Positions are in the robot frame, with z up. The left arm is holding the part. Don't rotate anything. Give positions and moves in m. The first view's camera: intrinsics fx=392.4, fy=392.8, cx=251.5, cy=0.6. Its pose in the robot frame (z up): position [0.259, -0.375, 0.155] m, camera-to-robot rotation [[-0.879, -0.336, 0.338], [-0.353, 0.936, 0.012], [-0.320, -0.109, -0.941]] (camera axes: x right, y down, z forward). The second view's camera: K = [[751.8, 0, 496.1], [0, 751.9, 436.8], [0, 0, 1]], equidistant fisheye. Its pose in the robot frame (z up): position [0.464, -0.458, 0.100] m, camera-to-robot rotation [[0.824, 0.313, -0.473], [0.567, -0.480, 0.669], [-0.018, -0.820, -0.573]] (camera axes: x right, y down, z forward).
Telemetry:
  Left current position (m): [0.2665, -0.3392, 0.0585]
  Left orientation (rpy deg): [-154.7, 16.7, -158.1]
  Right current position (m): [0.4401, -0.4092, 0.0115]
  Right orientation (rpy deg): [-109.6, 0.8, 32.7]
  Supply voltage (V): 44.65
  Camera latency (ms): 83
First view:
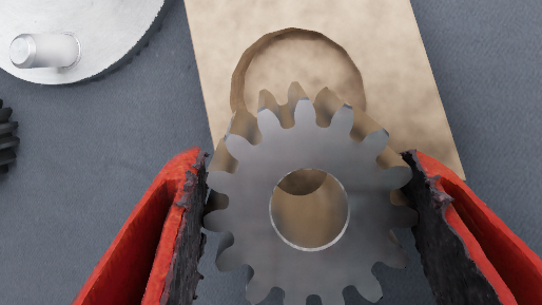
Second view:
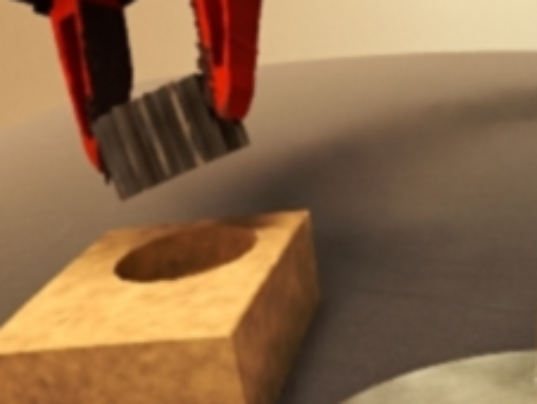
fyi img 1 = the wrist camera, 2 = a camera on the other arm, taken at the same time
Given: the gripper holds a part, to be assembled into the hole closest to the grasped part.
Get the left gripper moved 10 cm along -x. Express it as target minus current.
[-0.1000, 0.0000, 0.0000]
